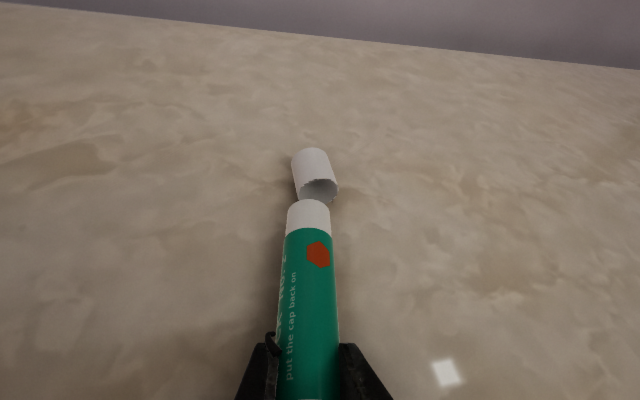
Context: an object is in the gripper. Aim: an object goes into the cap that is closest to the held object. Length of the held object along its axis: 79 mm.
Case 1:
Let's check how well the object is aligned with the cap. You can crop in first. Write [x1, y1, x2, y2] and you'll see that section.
[210, 150, 460, 400]
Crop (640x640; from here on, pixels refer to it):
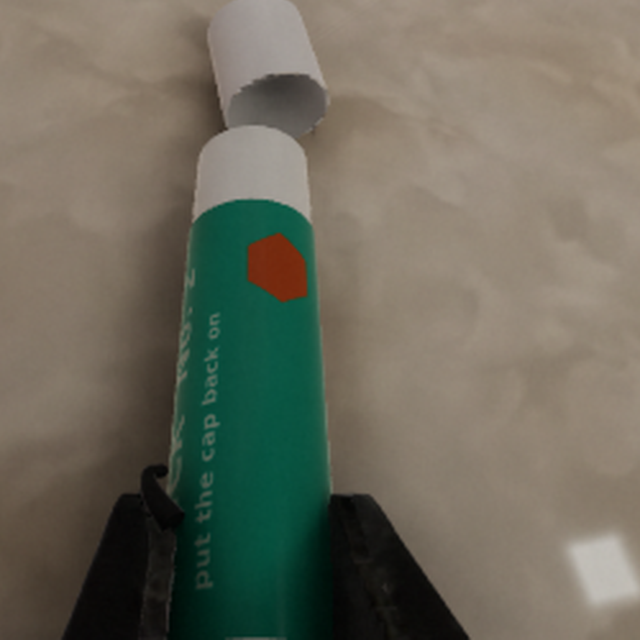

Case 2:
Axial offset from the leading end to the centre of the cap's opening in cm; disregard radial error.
1.28 cm

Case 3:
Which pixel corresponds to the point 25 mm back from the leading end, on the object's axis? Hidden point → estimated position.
(251, 290)

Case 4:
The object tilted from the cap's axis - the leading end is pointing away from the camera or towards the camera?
away

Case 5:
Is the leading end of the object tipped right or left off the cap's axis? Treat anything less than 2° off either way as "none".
right

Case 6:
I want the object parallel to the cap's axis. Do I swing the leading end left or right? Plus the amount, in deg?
10° left

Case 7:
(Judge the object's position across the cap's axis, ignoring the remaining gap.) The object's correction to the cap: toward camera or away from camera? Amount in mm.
Away from camera, 3.6 mm.

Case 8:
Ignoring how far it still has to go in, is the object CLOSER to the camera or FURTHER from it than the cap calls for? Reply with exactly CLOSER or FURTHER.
CLOSER

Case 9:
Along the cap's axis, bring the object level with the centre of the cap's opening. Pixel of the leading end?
(239, 106)

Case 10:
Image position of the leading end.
(252, 163)

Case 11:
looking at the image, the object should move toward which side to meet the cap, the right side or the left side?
the right side

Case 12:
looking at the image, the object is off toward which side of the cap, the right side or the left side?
the left side

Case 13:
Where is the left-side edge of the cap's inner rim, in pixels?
(227, 123)
